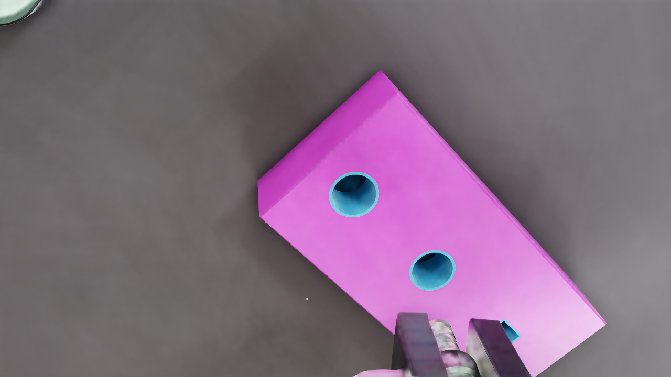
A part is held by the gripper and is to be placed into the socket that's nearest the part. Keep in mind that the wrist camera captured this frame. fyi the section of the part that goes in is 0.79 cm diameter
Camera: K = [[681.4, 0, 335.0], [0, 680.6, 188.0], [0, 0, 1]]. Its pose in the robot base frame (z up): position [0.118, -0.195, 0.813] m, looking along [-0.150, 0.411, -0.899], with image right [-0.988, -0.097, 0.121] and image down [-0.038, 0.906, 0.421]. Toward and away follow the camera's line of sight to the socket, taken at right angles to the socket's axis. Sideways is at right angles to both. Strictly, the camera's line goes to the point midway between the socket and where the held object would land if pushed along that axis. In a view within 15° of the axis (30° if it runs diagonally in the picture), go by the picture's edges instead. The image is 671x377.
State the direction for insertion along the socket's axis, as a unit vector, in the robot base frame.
[0.00, 0.00, -1.00]
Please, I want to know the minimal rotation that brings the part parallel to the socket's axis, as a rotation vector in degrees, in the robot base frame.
[-4, -5, 0]
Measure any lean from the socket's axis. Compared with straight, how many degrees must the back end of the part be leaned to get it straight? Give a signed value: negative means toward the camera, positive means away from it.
+6°
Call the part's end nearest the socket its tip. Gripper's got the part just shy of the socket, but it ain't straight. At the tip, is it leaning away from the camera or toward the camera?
Away
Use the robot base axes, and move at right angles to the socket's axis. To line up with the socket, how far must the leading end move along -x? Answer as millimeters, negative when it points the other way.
5.1
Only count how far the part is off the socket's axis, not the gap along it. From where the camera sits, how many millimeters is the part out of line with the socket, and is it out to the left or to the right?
5.6 mm, to the left
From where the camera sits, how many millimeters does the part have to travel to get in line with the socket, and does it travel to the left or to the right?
5.6 mm, to the right
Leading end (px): (436, 333)
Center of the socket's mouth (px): (432, 270)
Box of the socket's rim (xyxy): [412, 252, 452, 288]
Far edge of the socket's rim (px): (439, 286)
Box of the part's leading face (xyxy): [420, 319, 452, 346]
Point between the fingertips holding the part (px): (441, 352)
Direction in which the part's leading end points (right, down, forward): [-0.04, -0.36, 0.93]
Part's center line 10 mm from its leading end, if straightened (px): (447, 359)
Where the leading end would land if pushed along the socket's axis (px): (413, 277)
